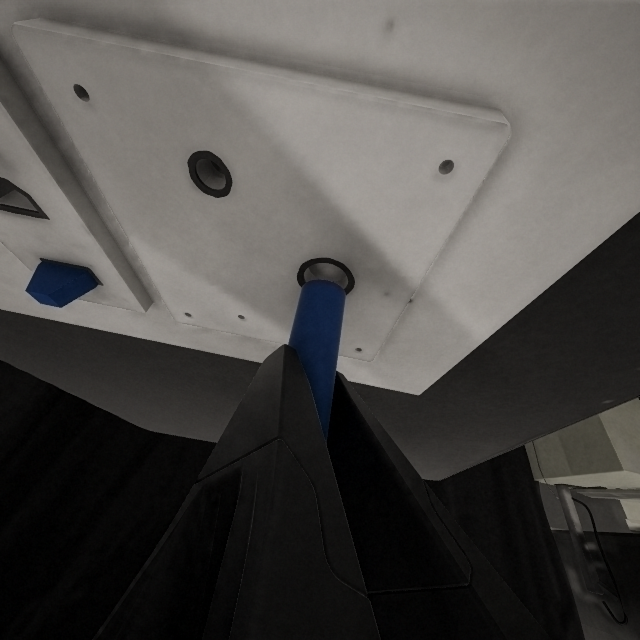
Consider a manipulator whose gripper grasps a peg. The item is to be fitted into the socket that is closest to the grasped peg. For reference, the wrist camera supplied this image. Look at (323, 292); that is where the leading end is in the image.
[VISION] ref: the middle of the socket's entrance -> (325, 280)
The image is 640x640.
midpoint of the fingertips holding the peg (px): (309, 365)
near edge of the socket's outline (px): (329, 263)
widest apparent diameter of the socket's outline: 45 px
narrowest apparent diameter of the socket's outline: 32 px
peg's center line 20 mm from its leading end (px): (314, 343)
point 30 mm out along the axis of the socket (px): (310, 347)
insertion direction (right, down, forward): [0.17, -0.79, 0.59]
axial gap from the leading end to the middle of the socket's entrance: 8.6 mm
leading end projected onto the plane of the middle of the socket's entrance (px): (327, 276)

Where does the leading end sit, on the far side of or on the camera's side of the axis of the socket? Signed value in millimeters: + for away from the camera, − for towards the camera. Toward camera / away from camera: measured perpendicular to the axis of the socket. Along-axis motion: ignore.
-2.3

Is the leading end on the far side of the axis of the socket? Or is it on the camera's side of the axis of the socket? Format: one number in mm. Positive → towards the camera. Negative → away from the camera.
2.3

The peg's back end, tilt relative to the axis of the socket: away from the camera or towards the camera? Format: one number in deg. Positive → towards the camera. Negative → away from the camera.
-6
